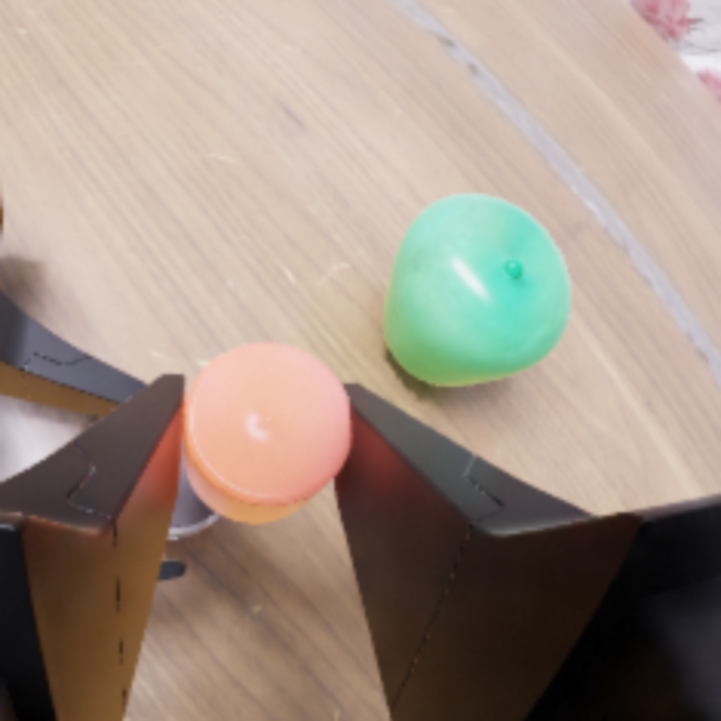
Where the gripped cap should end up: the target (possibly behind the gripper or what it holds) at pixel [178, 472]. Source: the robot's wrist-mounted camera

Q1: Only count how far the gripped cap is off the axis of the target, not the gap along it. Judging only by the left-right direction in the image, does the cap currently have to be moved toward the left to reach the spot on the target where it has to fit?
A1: Yes
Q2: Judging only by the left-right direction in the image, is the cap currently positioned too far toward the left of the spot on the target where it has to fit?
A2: No
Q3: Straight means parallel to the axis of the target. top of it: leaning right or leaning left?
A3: left
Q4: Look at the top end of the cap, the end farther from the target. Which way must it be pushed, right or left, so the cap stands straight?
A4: Right
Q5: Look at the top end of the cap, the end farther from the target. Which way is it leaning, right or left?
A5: Left
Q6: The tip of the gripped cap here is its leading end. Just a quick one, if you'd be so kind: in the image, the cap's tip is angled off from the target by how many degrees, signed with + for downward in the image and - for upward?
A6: +3°
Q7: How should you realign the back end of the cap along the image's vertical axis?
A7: Tilt it down
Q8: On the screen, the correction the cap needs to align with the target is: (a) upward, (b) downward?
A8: (b) downward
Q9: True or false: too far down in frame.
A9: False
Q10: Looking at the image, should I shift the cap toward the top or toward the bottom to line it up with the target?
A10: Shift it toward the bottom of the image.
